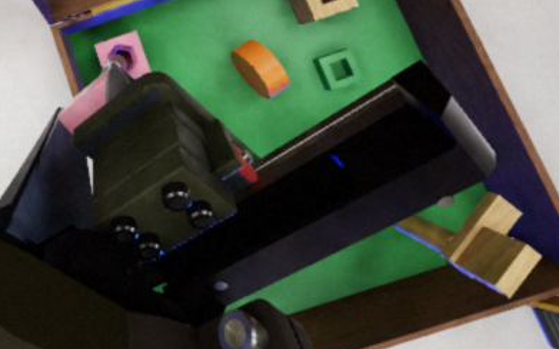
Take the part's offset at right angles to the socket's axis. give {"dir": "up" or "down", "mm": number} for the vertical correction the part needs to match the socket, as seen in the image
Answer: {"dir": "up", "mm": 3}
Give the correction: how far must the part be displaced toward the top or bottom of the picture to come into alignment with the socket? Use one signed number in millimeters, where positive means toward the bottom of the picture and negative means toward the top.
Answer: -3 mm
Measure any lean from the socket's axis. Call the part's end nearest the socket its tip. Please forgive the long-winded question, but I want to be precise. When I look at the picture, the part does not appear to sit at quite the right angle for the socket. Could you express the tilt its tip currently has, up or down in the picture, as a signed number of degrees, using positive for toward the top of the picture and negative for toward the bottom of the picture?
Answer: +18.8°
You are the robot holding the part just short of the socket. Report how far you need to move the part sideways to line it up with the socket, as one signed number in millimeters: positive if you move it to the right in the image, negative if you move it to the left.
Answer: +3 mm
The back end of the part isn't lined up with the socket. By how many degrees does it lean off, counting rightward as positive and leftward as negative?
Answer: -10.6°
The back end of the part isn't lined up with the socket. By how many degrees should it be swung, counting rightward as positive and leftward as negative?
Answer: +10.6°
